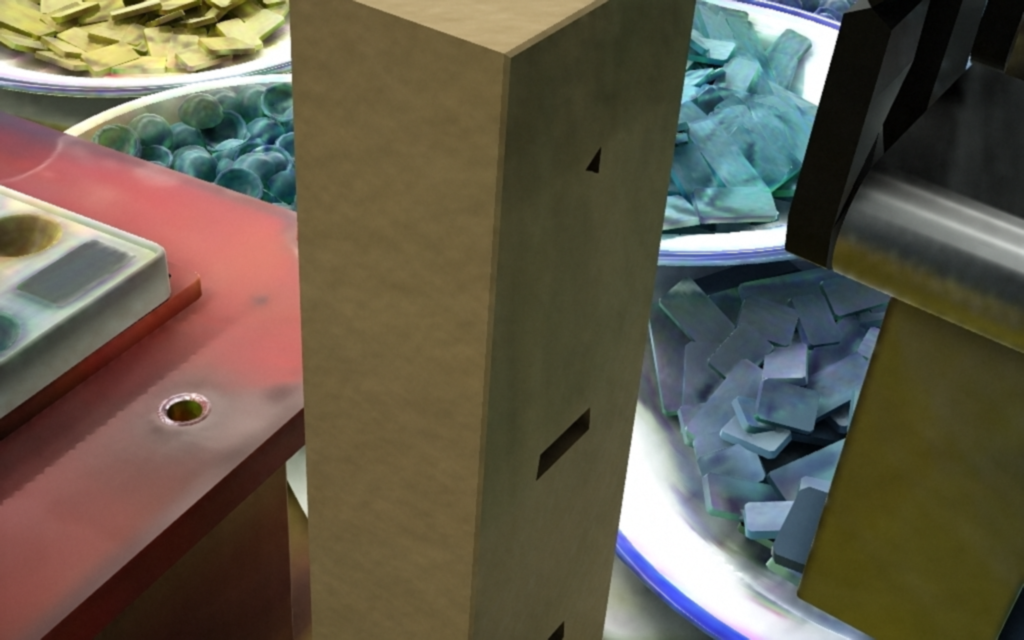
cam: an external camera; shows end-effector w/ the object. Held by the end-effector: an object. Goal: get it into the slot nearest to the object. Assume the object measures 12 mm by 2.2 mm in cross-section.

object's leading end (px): [784, 520]
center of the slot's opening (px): [564, 442]
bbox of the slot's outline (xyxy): [537, 406, 590, 479]
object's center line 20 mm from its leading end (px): [926, 572]
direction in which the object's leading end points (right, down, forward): [-0.83, -0.27, 0.49]
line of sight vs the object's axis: 74 degrees
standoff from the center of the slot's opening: 32.7 mm
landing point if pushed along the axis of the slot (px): [582, 424]
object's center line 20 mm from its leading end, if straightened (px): [922, 586]
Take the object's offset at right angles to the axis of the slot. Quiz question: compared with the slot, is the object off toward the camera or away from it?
Away from it
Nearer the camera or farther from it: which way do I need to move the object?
Nearer the camera.
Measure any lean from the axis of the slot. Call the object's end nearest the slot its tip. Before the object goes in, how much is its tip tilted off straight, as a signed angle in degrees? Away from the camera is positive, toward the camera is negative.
+5°
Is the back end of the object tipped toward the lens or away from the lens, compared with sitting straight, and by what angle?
Toward the lens, 5°
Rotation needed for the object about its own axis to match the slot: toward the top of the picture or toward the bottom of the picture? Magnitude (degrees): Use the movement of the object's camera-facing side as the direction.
23 degrees up
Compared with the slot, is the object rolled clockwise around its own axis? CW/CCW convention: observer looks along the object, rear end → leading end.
no
